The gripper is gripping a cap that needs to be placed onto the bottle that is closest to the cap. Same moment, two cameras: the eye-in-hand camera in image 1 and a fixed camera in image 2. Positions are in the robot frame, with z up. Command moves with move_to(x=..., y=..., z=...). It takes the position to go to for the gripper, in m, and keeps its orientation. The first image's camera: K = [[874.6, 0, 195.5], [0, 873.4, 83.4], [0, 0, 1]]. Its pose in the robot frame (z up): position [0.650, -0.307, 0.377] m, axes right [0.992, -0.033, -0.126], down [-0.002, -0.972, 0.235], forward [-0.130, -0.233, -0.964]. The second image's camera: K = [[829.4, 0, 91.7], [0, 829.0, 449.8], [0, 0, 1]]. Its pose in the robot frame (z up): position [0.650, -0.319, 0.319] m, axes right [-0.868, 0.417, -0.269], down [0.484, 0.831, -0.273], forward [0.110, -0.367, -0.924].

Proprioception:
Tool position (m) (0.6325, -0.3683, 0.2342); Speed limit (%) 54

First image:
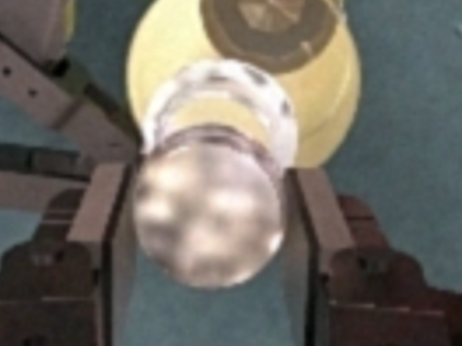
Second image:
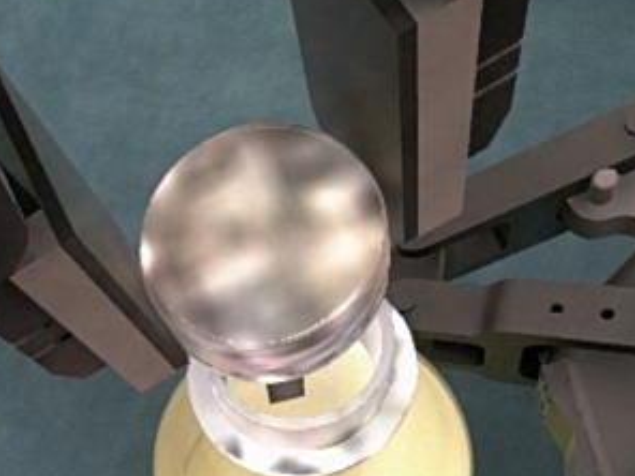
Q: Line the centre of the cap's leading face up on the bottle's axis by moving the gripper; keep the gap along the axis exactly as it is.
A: move_to(x=0.6325, y=-0.3625, z=0.2342)
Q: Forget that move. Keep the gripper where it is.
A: move_to(x=0.6325, y=-0.3683, z=0.2342)
